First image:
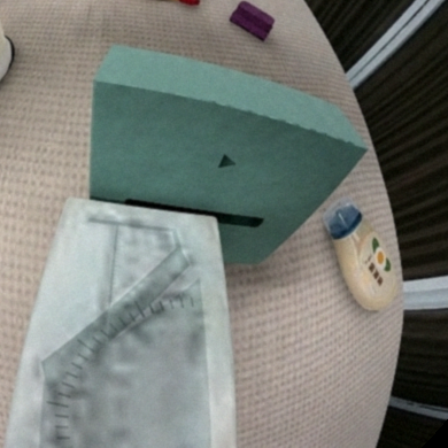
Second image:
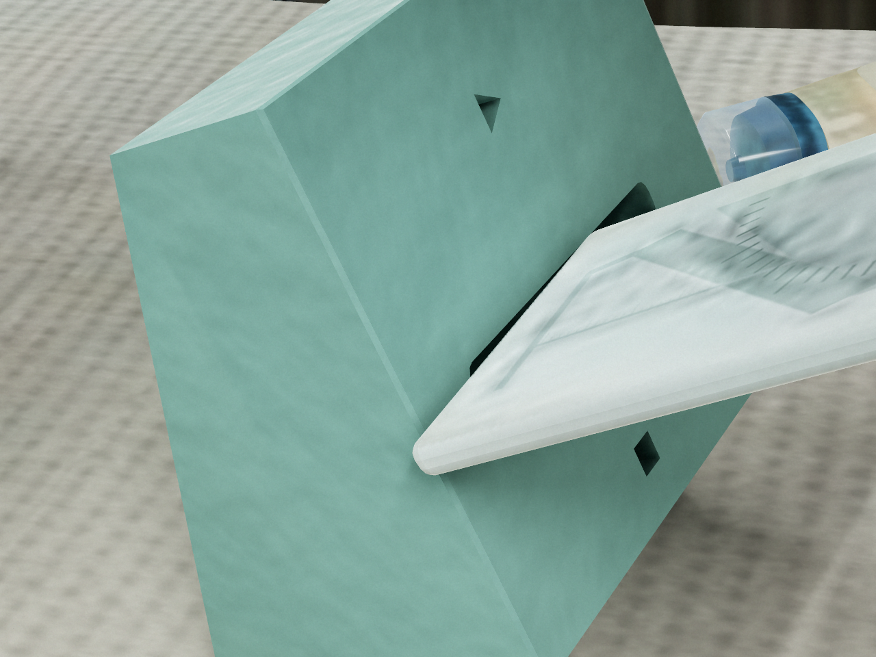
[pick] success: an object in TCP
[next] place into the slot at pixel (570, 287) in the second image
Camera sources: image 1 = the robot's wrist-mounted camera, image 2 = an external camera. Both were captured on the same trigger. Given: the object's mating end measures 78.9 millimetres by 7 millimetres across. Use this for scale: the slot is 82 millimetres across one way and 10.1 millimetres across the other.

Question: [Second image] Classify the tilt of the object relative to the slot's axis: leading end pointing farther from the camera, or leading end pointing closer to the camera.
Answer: farther

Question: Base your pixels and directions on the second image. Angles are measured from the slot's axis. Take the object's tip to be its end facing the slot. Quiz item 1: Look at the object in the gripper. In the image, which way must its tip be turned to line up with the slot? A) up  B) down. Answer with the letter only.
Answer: A

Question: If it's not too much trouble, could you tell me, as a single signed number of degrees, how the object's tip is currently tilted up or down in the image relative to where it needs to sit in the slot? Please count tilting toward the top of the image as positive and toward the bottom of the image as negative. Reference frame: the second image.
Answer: -5°

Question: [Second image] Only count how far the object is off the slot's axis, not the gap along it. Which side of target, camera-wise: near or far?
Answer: Near.

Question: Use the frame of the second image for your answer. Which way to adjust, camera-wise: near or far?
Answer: Far.

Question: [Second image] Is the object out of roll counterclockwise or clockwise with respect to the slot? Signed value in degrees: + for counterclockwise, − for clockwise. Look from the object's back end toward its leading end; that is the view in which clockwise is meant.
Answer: +2

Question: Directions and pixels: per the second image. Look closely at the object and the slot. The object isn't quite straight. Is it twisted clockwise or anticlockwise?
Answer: anticlockwise
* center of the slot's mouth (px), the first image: (197,215)
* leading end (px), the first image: (142,209)
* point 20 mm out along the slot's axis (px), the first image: (199,246)
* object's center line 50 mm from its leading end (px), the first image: (133,300)
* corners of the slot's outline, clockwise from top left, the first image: (124,198), (265,218), (257,227), (123,209)
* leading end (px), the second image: (511,347)
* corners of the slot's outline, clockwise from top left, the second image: (642,177), (660,217), (487,413), (465,369)
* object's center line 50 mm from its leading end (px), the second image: (723,282)
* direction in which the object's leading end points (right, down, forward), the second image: [-0.71, 0.23, 0.67]
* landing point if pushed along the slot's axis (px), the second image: (493,350)
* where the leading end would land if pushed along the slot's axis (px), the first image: (143,203)

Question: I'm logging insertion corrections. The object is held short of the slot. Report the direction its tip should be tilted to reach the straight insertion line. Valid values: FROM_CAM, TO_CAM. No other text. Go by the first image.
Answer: TO_CAM

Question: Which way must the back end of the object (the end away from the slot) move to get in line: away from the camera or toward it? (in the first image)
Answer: Away from the camera
